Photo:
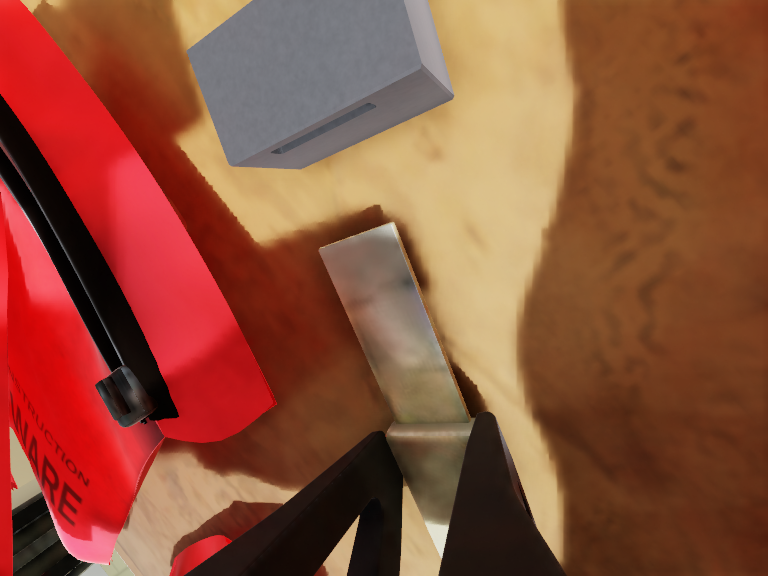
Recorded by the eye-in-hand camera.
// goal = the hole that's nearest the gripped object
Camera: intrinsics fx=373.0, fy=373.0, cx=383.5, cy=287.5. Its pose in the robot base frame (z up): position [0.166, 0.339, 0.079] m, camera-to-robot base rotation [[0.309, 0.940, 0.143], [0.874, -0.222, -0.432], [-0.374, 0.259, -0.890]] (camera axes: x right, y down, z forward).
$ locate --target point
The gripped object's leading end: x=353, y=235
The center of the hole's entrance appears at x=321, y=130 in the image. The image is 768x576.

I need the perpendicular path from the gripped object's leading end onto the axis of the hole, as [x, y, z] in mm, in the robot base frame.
[0.0, 3.8, 6.2]
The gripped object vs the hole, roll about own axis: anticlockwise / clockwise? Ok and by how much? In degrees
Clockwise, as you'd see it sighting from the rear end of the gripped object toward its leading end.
6° anticlockwise
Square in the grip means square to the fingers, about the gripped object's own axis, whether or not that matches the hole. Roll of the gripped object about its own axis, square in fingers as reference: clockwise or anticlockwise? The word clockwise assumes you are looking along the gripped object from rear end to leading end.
Anticlockwise
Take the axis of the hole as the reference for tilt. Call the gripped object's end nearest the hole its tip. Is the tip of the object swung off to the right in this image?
No.
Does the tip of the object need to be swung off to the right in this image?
Yes.
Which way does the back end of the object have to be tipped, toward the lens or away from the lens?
Toward the lens
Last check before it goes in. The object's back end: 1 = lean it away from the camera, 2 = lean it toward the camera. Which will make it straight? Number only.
2
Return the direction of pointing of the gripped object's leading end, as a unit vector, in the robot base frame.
[-0.99, -0.03, 0.11]
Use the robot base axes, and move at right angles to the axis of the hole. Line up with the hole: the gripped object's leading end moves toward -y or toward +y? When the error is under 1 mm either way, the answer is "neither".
+y
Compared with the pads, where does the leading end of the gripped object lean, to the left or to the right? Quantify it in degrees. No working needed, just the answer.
1° right
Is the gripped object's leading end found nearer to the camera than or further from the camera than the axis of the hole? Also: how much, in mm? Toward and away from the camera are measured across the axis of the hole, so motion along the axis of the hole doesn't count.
7 mm further
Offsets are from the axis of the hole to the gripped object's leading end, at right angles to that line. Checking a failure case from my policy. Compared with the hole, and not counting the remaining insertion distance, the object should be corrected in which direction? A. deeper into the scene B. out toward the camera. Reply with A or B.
B
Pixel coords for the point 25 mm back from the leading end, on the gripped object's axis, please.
x=396, y=338
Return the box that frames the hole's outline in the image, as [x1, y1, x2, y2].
[268, 102, 377, 154]
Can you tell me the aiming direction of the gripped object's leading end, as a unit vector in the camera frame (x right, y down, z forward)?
[-0.37, -0.90, -0.23]
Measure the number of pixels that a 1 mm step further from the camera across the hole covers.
1.7
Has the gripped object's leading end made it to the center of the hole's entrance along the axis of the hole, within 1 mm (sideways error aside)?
No
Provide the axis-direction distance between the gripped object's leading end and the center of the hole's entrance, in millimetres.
20
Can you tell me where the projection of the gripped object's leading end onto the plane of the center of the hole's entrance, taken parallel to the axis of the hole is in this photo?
x=321, y=141
